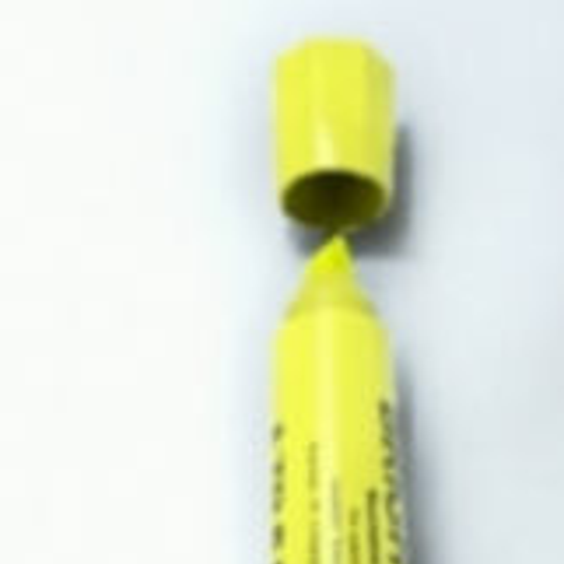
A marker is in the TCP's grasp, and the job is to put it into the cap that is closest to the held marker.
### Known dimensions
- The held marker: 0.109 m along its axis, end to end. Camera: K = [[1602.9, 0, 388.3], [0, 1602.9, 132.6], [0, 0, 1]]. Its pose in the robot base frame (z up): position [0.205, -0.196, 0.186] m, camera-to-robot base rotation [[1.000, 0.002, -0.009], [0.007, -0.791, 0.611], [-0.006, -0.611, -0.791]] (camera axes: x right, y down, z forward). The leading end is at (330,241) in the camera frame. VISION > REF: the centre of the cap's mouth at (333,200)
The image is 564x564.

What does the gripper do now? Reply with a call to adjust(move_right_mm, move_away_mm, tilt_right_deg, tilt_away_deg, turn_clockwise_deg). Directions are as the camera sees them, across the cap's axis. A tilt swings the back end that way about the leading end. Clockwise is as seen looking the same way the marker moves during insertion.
adjust(0.5, -0.3, -1, 1, 0)
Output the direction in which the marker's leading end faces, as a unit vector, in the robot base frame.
[-0.06, 1.00, -0.01]
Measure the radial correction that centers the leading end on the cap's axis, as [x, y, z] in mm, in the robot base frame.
[0.5, 0.0, 0.3]
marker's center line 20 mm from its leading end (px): (334,366)
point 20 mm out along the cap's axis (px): (335,322)
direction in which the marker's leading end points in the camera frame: [-0.05, -0.78, 0.62]
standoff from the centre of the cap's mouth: 6.8 mm
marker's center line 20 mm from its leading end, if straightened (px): (332,367)
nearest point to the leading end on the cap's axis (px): (334,240)
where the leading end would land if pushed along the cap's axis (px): (330,202)
